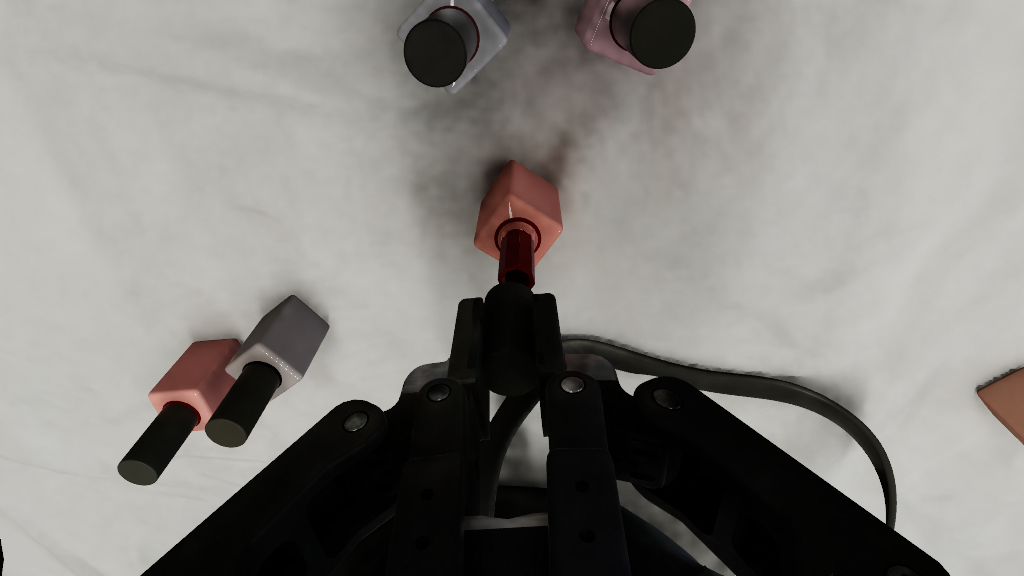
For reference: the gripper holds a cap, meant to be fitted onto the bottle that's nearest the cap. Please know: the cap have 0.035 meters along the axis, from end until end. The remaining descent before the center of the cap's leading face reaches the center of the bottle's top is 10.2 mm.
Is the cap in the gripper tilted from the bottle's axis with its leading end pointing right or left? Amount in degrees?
Left, 1°

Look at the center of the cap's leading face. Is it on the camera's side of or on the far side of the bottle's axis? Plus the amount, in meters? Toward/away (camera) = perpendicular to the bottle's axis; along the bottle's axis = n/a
Far side, 0.0022 m

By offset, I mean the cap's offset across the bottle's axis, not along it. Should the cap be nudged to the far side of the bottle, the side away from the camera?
No
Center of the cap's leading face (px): (510, 303)
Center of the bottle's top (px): (516, 281)
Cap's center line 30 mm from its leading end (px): (510, 363)
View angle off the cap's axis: 33°
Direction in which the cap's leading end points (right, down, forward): [0.00, -0.53, 0.85]
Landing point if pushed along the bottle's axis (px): (511, 287)
